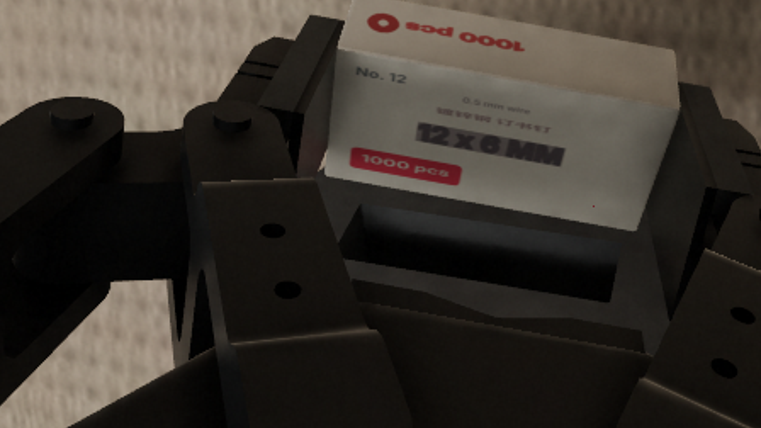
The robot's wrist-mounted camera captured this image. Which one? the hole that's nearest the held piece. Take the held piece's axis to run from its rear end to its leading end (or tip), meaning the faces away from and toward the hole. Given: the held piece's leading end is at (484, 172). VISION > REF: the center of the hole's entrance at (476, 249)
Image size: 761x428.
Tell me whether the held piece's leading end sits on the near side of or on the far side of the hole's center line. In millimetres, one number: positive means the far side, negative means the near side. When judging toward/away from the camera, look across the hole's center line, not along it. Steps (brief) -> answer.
Leading end at (484, 172), hole at (476, 249)
Gap along the axis ≈ 27.6 mm
Pushed straight in, it lands at (490, 287)
Its miss has a component of 39.0 px to the near side
Scale that way ≈ 3.74 px/mm
Offset = 39.0 / 3.74 = 10.4 mm
Answer: -10.4
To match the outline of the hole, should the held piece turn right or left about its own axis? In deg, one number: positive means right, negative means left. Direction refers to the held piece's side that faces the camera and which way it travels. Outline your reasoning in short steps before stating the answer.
Across its leading end, its midline runs from (333, 145) to (634, 199)
Matched to the hole, that would run from (341, 126) to (633, 220)
So it's rolled about 10° right
Answer: -10
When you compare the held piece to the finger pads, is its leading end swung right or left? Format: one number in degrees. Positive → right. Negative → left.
0
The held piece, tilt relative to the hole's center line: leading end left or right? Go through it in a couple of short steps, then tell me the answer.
Leading end at (484, 172)
20 mm back along its center line: (502, 92)
If it were straight, that would be at (479, 79)
The difference has a component of 22.2 px right
At about 5.87 px/mm, that's 22.2 / 5.87 = 3.8 mm
Its rear end leans asin(3.8 / 20) = 11° that way, so its leading end points left
Answer: left
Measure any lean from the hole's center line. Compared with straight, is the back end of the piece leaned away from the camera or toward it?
Toward the camera
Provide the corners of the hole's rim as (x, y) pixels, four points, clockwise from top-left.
(360, 203), (621, 242), (609, 303), (330, 256)
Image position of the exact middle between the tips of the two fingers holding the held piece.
(498, 107)
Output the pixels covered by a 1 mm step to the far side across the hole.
3.6
